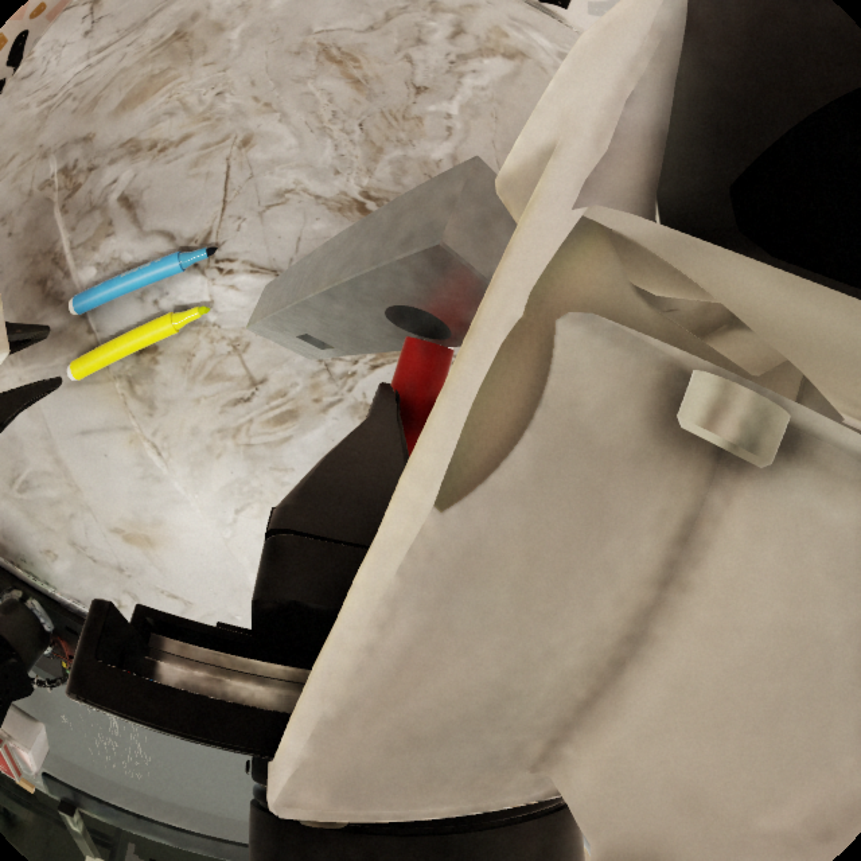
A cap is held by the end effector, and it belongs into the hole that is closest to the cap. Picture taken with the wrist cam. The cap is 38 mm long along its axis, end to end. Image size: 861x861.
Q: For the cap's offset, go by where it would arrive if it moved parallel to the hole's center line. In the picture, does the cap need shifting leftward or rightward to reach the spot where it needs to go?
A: It needs shifting leftward.
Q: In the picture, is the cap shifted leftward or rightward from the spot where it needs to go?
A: It's shifted rightward.
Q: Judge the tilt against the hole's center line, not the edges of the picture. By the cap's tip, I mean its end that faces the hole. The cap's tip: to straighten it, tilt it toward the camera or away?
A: Away, by 15.4°.
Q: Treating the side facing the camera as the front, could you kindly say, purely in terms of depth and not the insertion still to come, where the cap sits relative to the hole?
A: Behind it
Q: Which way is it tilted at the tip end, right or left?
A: left
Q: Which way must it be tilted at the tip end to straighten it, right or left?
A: right
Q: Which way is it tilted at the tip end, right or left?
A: left
